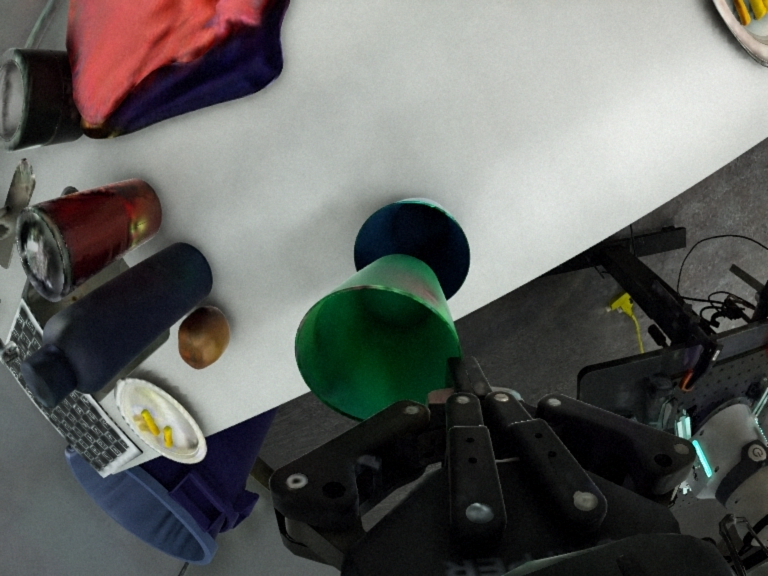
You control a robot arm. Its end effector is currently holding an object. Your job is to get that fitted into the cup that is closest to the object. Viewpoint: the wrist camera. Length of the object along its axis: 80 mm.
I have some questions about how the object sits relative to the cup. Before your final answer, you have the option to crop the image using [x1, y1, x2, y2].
[270, 80, 580, 390]
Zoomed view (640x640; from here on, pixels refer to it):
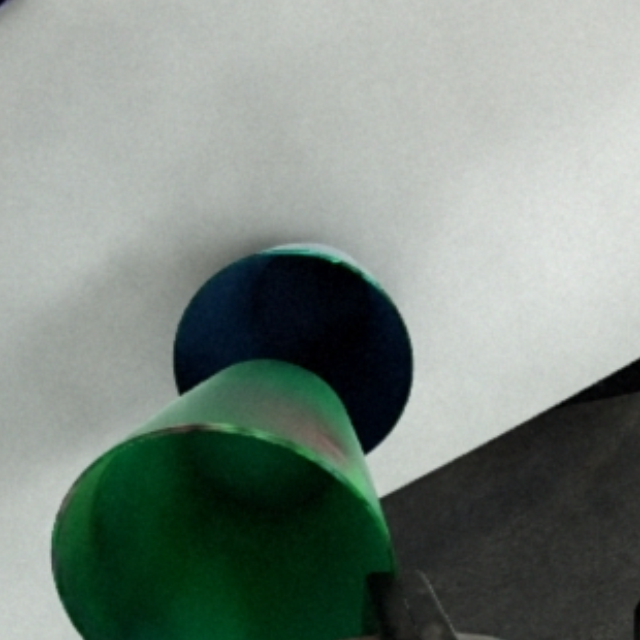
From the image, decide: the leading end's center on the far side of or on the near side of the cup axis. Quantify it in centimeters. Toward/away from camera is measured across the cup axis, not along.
1.6 cm to the far side
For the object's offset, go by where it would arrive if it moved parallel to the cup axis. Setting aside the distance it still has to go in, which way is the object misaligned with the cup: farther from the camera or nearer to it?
Farther
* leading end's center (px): (267, 438)
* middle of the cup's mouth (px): (291, 369)
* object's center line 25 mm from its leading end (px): (256, 475)
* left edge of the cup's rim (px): (178, 338)
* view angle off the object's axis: 26°
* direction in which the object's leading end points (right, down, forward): [0.16, -0.41, 0.90]
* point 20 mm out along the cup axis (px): (285, 392)
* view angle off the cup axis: 21°
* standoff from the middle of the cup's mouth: 2.0 cm
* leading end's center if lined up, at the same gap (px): (285, 393)
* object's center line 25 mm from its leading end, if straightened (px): (257, 476)
